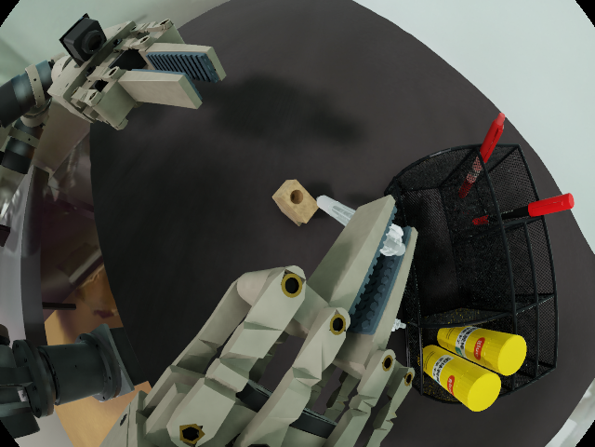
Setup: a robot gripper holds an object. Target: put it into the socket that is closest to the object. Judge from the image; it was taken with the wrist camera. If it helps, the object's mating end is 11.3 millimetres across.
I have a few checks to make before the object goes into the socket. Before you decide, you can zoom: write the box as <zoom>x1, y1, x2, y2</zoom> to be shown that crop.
<zoom>260, 140, 360, 240</zoom>
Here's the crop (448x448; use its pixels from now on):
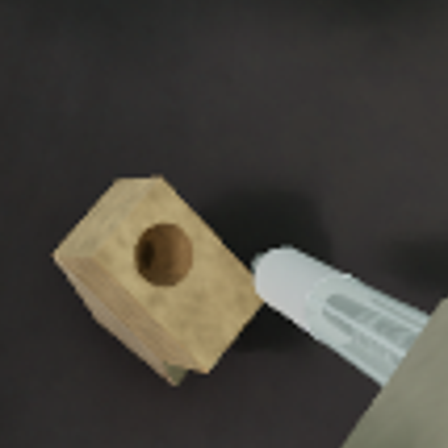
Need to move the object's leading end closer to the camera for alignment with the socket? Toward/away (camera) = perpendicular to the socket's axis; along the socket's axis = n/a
Yes
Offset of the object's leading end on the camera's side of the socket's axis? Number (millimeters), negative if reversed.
-18.7
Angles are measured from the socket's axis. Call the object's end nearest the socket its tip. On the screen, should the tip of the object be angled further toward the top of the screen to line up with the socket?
No
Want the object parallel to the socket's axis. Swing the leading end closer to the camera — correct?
Yes
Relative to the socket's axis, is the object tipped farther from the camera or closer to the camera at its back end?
Closer
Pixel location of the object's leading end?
(261, 264)
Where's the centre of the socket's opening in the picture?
(164, 255)
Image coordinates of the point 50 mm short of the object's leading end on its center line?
(329, 304)
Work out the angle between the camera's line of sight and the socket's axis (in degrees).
28°
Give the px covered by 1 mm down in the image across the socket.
4.8
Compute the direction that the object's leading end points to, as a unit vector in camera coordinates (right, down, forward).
[-0.14, -0.23, 0.96]
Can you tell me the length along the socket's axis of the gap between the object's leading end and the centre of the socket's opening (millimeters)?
8.1 mm
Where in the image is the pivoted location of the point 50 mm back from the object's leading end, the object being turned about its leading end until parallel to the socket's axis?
(419, 277)
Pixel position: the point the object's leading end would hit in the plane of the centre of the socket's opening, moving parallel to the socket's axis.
(241, 263)
